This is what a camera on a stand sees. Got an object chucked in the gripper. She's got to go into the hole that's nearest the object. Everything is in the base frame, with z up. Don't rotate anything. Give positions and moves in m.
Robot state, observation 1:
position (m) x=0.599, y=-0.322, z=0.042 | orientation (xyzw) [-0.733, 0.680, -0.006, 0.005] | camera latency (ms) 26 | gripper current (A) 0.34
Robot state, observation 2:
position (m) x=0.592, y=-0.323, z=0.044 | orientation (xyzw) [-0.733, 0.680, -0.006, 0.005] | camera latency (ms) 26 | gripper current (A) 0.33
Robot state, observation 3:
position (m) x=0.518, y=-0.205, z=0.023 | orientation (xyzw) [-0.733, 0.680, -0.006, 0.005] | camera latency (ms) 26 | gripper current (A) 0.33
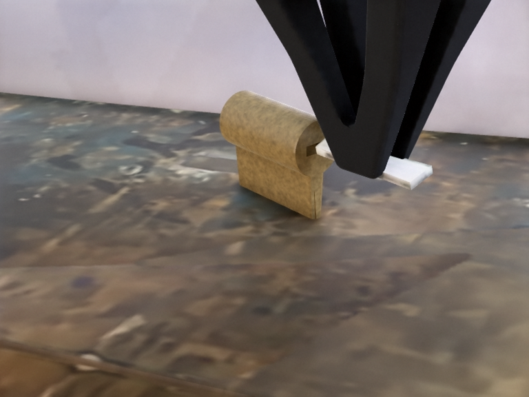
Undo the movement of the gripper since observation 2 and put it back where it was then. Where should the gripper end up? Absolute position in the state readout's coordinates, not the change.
x=0.592, y=-0.323, z=0.044
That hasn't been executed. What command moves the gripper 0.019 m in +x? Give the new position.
x=0.537, y=-0.205, z=0.023
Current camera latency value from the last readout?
26 ms
